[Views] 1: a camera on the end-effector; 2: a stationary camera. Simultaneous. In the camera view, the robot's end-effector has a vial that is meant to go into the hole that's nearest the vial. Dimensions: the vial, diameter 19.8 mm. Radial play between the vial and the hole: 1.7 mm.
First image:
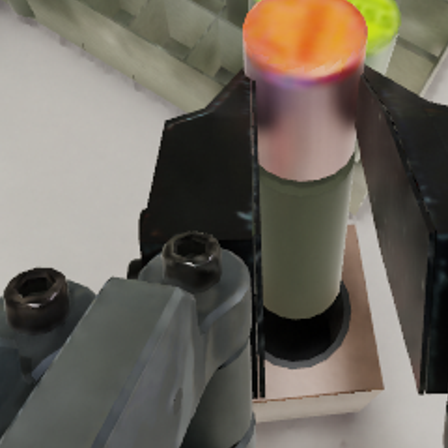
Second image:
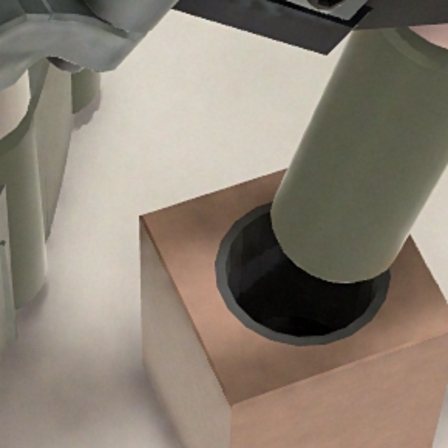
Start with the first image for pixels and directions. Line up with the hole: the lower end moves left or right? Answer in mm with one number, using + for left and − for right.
0.2
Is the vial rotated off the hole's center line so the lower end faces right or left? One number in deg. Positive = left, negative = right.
-1.3
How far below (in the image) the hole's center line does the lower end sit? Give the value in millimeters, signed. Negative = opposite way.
-3.9
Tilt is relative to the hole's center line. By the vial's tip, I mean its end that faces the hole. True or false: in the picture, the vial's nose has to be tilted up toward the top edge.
True
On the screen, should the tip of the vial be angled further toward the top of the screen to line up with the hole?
Yes
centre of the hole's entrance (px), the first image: (293, 307)
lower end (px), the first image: (295, 281)
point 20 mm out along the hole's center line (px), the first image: (298, 286)
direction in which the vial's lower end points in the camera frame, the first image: [0.03, 0.73, 0.69]
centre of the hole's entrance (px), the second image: (302, 270)
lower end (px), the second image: (331, 235)
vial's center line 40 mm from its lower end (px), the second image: (424, 53)
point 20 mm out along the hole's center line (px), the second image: (311, 196)
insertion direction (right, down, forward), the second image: [-0.10, 0.48, 0.87]
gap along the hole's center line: 8.3 mm
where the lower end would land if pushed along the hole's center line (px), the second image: (327, 265)
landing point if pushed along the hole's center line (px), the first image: (293, 290)
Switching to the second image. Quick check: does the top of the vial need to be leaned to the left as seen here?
Yes.
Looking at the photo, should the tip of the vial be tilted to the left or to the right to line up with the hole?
To the right.
